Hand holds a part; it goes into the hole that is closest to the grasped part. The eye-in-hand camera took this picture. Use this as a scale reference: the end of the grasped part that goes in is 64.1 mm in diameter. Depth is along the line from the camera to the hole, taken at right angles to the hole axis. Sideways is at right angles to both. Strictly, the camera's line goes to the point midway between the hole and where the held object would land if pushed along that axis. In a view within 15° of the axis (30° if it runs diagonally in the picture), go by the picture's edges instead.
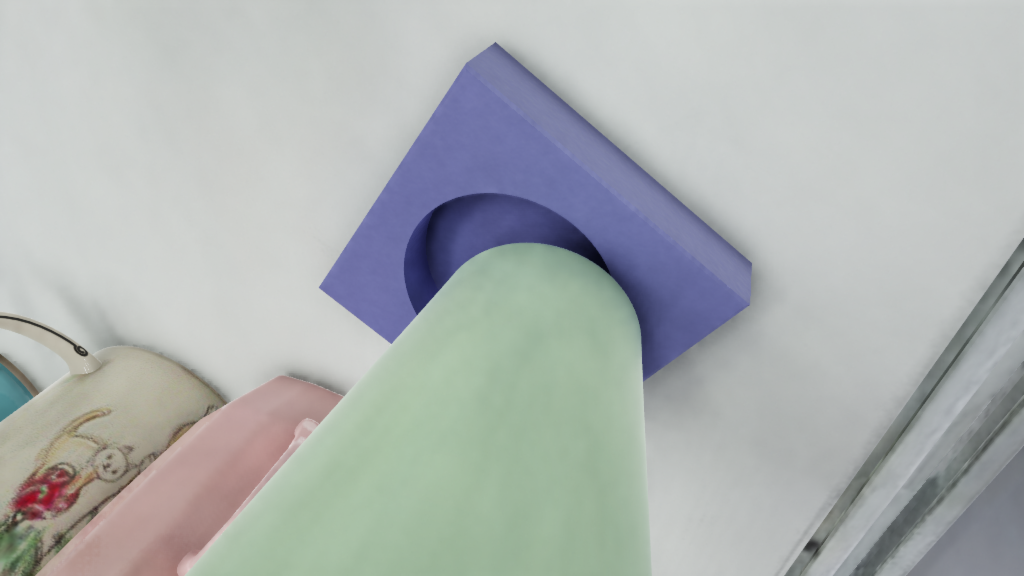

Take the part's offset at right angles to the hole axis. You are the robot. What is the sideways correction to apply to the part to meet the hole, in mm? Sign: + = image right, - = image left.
-13.6 mm
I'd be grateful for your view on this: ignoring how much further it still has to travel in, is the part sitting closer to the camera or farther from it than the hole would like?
farther
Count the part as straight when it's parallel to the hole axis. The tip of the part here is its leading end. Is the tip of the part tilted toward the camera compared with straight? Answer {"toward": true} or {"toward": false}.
{"toward": false}
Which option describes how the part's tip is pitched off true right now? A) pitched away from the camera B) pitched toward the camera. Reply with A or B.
A
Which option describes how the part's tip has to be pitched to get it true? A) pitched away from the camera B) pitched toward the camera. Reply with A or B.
B
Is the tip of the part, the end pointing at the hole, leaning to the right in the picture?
No
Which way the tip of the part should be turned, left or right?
It should be turned to the right.
